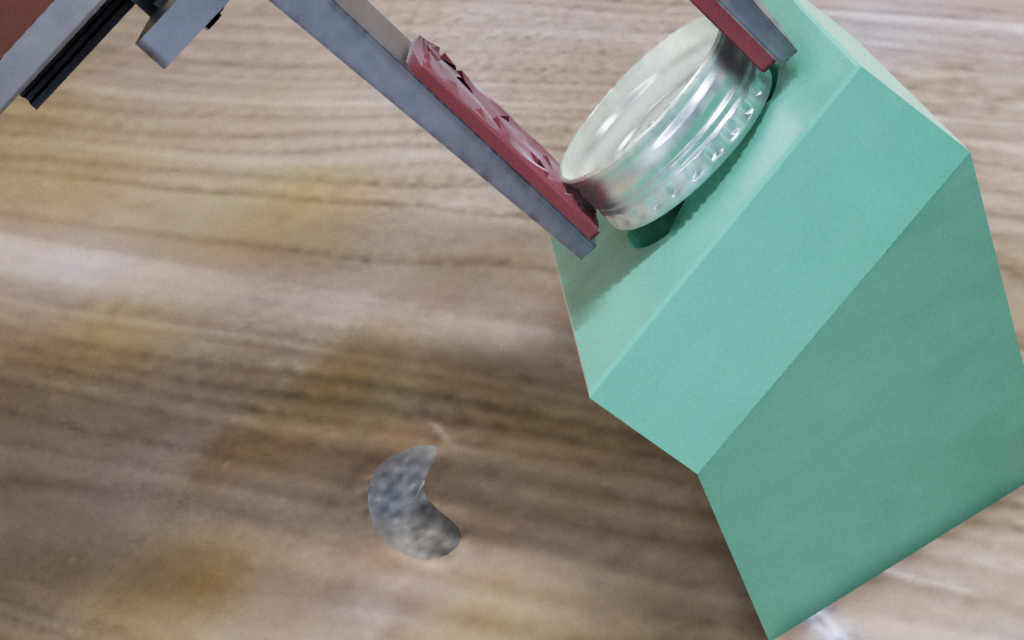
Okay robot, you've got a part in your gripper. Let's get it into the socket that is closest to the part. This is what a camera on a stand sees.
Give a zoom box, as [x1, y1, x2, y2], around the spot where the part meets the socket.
[490, 10, 900, 420]
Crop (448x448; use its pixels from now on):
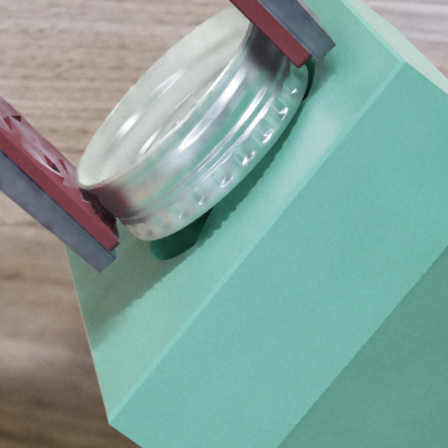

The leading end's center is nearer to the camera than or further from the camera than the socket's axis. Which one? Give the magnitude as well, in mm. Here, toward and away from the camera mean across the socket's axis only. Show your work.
Leading end at (222, 153), socket at (230, 155)
Gap along the axis ≈ 2.4 mm
Pushed straight in, it lands at (234, 162)
Its miss has a component of 6.6 px nearer to the camera
Scale that way ≈ 1.69 px/mm
Offset = 6.6 / 1.69 = 3.9 mm
Final answer: 3.9 mm nearer

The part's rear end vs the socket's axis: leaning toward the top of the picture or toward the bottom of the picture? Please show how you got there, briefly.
Leading end at (222, 153)
10 mm back along its center line: (178, 110)
If it were straight, that would be at (173, 116)
The difference has a component of 7.4 px toward the top of the picture
At about 6.4 px/mm, that's 7.4 / 6.4 = 1.2 mm
Its rear end leans asin(1.2 / 10) = 7° that way, so its leading end points toward the bottom of the picture
Final answer: up

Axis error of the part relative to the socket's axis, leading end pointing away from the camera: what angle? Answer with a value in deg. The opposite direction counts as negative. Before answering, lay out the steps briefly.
If it were straight, the part would be seen about 75° from end-on
It's seen about 74° from end-on
Its rear end leans 75 - 74 = 1° nearer to the camera, so its leading end points further from the camera
Final answer: 1

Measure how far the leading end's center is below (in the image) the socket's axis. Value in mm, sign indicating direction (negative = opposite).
0.5

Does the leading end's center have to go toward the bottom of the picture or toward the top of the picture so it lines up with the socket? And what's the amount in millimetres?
0.5 mm up
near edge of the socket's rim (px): (259, 177)
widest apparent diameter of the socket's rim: 256 px
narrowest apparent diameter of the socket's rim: 68 px
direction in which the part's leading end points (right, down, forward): [0.71, 0.65, 0.27]
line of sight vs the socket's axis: 74 degrees
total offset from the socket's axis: 4.0 mm
